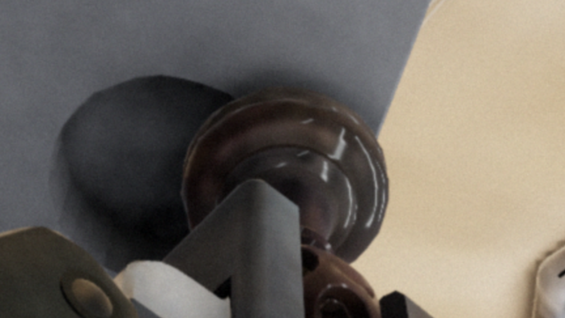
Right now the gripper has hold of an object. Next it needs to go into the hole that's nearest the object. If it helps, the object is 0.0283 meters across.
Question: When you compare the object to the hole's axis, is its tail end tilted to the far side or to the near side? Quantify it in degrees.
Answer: Far side, 1°
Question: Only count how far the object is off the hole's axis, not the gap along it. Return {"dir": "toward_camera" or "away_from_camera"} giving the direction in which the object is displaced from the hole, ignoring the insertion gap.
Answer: {"dir": "toward_camera"}
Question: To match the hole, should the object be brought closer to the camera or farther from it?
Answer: Farther
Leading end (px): x=284, y=175
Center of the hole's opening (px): x=163, y=183
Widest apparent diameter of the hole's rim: 231 px
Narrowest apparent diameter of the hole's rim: 205 px
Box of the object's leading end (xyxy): [184, 82, 385, 262]
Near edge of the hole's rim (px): x=168, y=74
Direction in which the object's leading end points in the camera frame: [0.03, -0.46, 0.89]
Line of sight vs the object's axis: 26°
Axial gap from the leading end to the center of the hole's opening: 3 mm
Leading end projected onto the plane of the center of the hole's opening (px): x=284, y=166
